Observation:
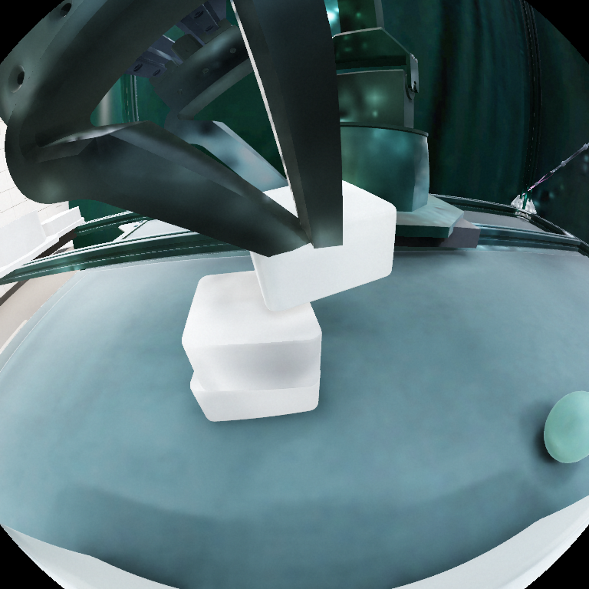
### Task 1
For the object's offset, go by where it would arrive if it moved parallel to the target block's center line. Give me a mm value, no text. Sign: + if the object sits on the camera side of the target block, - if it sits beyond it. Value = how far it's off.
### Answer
-9.6
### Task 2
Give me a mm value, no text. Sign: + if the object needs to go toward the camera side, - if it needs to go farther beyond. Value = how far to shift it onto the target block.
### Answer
9.6
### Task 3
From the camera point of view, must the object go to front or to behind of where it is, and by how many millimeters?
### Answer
To front, 9.6 mm
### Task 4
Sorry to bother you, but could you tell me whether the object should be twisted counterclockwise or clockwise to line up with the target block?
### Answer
Clockwise
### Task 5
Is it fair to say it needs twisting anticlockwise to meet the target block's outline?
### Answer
No
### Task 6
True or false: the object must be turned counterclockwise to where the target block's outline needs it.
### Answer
False
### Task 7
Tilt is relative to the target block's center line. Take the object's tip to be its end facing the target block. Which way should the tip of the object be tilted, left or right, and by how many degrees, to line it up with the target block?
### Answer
Left, 5.4 degrees
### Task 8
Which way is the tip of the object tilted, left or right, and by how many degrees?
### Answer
Right, 5.4 degrees
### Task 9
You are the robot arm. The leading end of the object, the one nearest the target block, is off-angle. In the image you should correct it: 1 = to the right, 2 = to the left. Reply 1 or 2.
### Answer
2
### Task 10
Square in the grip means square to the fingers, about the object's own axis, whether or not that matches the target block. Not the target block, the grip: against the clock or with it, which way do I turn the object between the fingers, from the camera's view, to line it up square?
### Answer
with
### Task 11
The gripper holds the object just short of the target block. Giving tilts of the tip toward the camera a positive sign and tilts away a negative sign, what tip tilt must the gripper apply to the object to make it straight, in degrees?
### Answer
+5.6°
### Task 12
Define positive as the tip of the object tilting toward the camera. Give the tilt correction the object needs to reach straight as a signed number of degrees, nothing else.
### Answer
5.6
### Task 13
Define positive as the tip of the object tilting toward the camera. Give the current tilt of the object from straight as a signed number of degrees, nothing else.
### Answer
-5.6
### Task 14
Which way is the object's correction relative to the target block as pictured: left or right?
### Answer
Left
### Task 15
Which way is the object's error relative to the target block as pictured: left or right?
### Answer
Right
